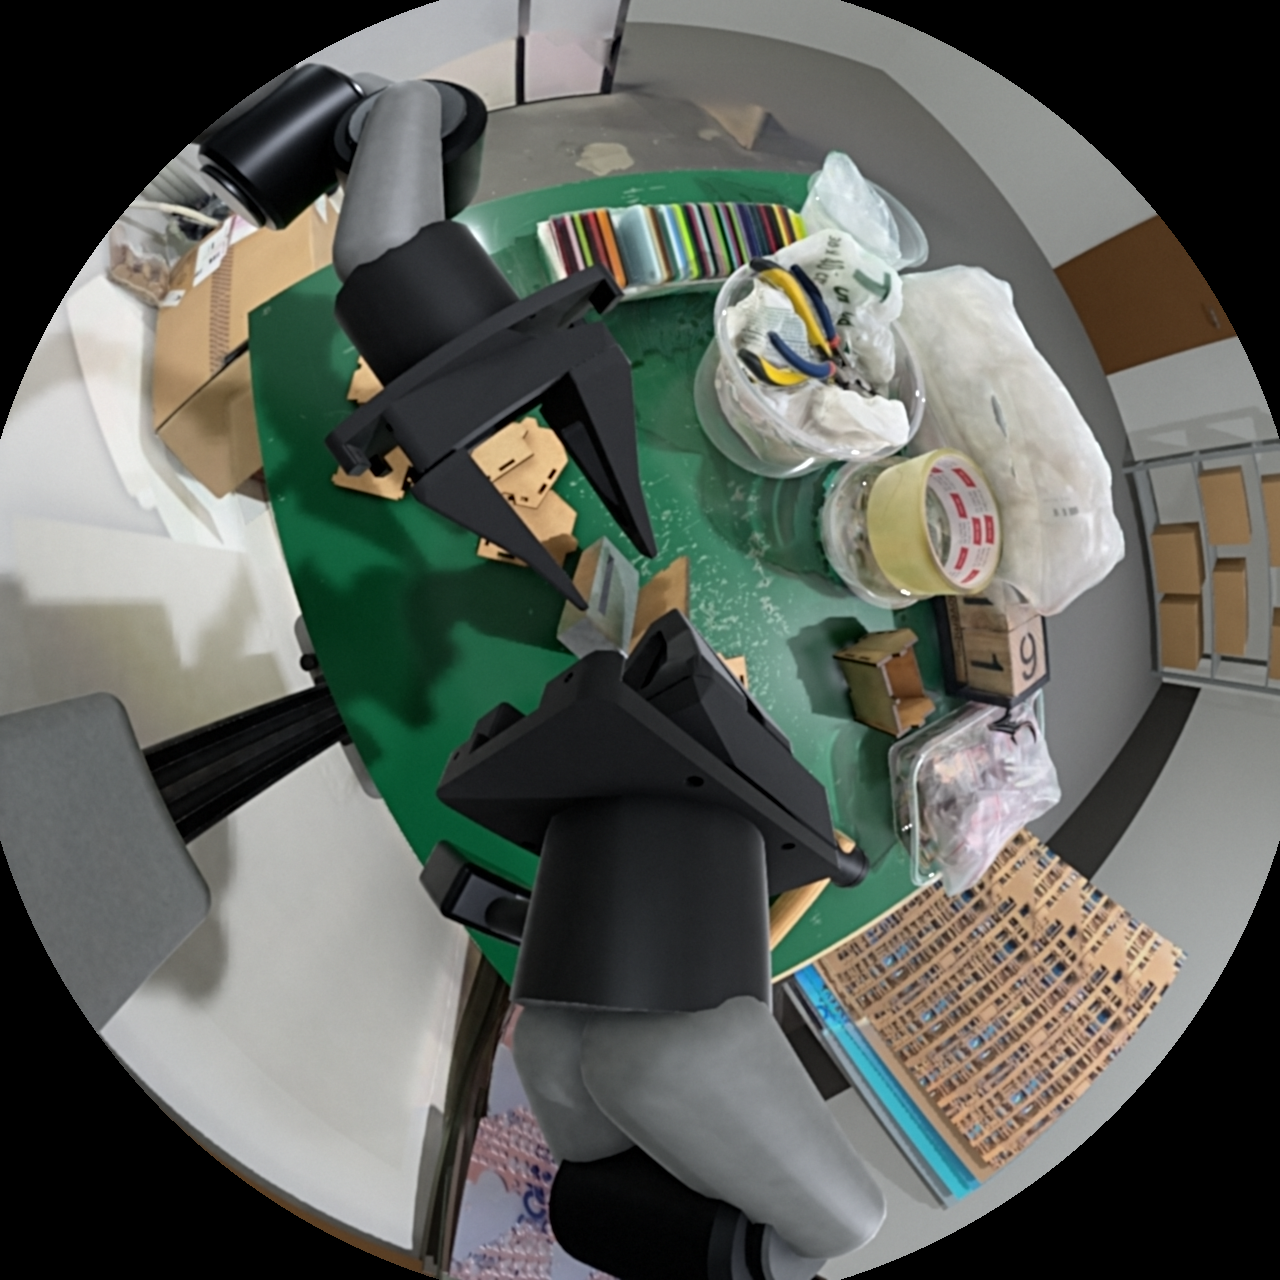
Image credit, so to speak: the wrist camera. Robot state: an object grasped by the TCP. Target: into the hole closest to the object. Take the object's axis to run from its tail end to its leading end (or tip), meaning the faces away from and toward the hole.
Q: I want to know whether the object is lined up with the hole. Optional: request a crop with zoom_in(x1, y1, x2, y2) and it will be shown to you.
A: zoom_in(530, 550, 850, 870)
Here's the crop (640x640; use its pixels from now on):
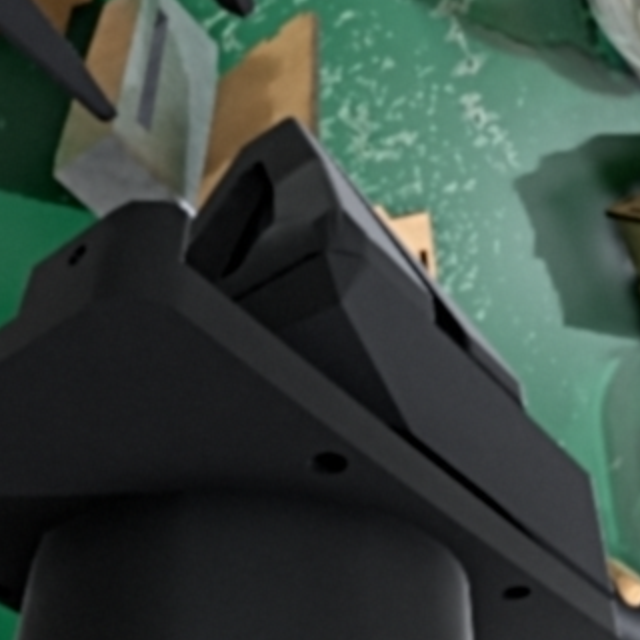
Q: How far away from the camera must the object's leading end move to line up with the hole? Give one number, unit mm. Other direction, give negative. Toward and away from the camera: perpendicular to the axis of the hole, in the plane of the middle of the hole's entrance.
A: +17
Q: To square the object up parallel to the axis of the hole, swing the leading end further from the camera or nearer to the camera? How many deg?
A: nearer, 7 degrees
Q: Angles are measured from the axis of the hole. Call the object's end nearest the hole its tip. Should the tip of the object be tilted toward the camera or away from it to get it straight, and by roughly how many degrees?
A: Toward the camera, 7°
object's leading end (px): [211, 146]
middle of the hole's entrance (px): [154, 63]
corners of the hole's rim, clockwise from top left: [158, 5], [169, 17], [149, 134], [135, 120]
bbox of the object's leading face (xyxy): [194, 79, 225, 227]
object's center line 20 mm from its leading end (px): [277, 100]
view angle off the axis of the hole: 68 degrees
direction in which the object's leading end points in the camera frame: [-0.73, 0.48, 0.49]
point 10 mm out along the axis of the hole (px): [184, 40]
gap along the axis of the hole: 7 mm
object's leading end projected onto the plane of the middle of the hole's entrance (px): [190, 160]
